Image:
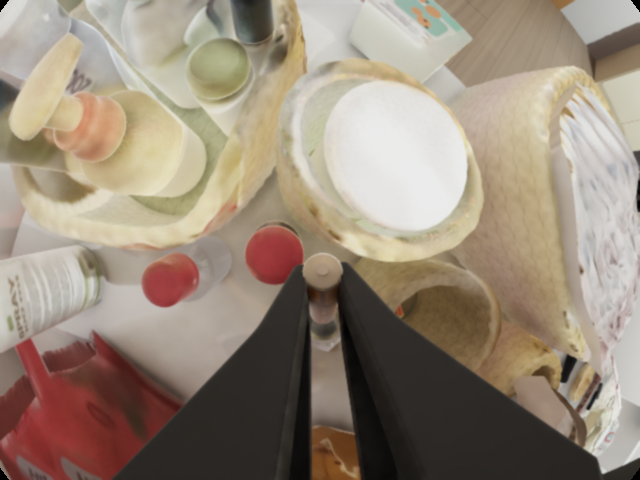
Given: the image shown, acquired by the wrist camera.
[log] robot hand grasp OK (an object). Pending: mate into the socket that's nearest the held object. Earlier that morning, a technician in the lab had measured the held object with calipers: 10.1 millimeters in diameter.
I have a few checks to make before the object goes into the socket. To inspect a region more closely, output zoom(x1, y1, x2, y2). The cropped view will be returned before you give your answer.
zoom(260, 240, 390, 370)
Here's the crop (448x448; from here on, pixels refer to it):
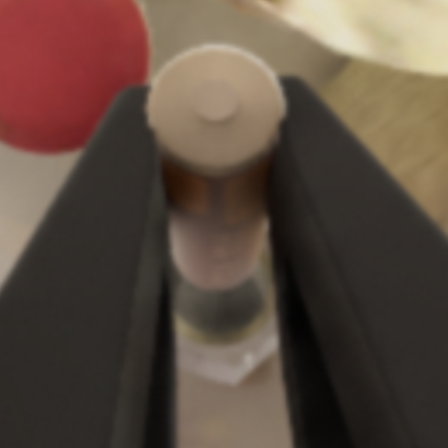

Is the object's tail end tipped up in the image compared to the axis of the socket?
no

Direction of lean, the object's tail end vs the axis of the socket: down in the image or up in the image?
down

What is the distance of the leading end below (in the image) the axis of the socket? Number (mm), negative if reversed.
+3.2

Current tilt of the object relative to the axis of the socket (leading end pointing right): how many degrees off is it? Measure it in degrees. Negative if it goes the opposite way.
0
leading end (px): (216, 249)
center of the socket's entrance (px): (218, 286)
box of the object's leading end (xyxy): [173, 207, 260, 291]
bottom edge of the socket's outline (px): (218, 335)
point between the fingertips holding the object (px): (213, 132)
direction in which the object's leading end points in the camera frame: [0.01, 0.49, 0.87]

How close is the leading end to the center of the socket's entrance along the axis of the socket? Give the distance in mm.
Hard to tell when looking along the axis: probably 23 to 38 mm. A look from the side would help.
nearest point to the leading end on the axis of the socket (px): (218, 223)
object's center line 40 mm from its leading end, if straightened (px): (215, 102)
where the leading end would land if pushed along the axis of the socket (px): (217, 307)
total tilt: 2 degrees
